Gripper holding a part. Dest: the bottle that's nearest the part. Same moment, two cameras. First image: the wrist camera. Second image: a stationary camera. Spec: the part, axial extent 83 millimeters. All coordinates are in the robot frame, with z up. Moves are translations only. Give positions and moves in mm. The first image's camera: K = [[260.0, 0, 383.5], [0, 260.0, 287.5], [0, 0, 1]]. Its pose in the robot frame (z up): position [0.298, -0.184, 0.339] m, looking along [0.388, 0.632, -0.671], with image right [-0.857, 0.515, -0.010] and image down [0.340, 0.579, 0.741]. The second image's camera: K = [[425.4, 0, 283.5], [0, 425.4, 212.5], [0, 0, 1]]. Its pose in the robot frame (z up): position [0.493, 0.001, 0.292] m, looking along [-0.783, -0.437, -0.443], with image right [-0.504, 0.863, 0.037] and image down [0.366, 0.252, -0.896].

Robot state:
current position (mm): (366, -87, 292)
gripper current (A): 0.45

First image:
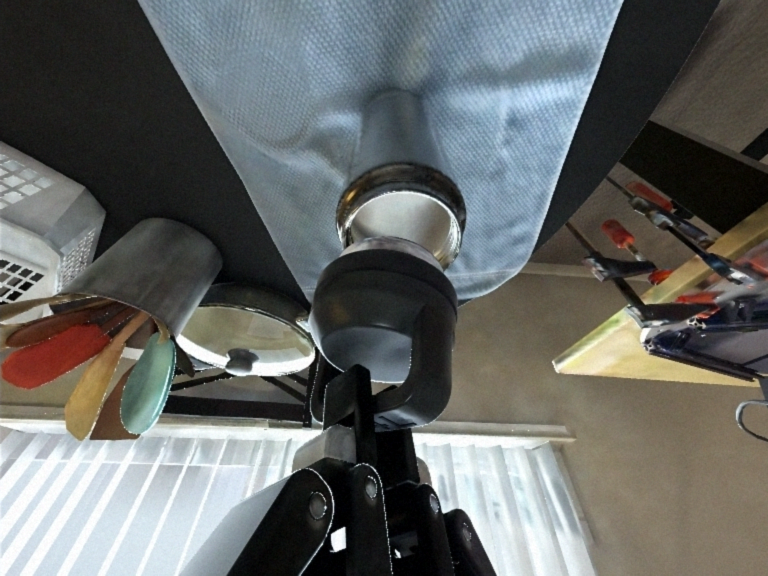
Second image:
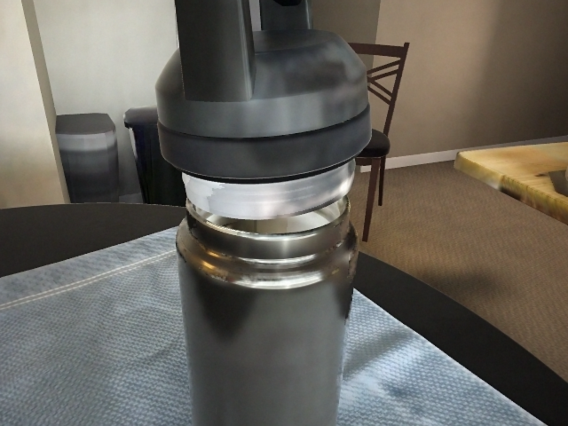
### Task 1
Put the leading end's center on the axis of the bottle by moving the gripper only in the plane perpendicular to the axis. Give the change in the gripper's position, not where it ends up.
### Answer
(-14, -9, 0)
